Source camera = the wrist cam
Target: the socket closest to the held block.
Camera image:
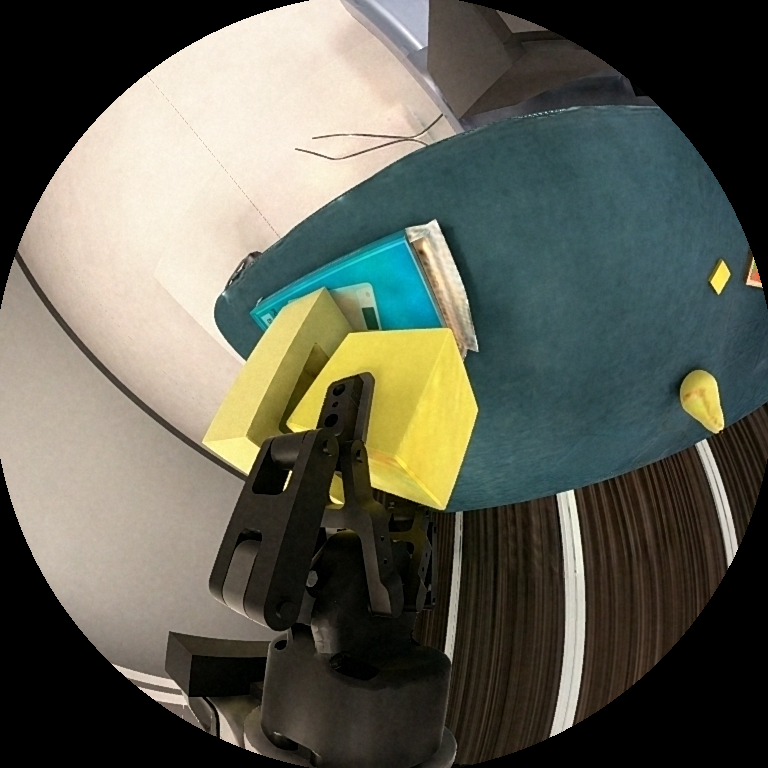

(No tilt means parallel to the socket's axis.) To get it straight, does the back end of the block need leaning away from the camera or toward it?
Away from the camera
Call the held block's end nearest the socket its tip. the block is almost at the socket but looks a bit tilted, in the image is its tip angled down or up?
its tip is angled up.
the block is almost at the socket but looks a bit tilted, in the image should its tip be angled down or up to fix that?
its tip should be angled down.
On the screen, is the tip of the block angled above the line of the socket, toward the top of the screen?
Yes
